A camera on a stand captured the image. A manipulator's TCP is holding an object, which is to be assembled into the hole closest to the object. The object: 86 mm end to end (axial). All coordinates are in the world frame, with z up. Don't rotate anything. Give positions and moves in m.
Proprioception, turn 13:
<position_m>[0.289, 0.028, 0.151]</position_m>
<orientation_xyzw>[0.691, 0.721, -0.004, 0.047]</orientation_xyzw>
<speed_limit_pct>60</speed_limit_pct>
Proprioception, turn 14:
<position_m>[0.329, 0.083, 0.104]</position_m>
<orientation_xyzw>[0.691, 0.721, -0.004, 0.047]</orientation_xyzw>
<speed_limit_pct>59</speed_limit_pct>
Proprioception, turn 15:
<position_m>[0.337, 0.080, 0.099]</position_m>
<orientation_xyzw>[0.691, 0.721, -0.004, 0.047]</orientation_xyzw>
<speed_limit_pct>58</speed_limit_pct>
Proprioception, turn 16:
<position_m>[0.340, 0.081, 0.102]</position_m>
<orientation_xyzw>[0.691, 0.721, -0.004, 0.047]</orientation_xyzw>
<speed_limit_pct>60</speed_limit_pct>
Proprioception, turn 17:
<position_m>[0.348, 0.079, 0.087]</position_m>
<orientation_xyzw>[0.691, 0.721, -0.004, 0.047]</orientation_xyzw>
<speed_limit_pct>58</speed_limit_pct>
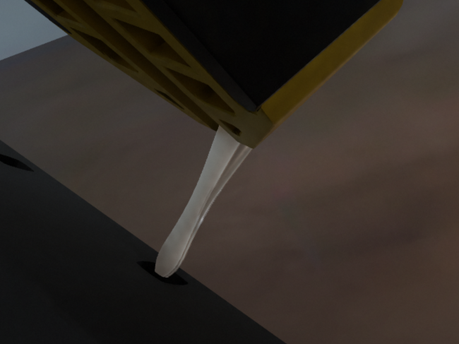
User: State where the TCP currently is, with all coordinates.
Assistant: [0.348, 0.079, 0.087]
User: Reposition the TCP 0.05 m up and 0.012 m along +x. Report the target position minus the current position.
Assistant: [0.012, 0.000, 0.050]
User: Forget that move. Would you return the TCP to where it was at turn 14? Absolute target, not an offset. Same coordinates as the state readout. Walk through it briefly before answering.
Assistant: Now at [0.348, 0.079, 0.087]
Move by [-0.019, 0.004, 0.017]
x: 0.348 - 0.019 = 0.329
y: 0.079 + 0.004 = 0.083
z: 0.087 + 0.017 = 0.104
=> [0.329, 0.083, 0.104]
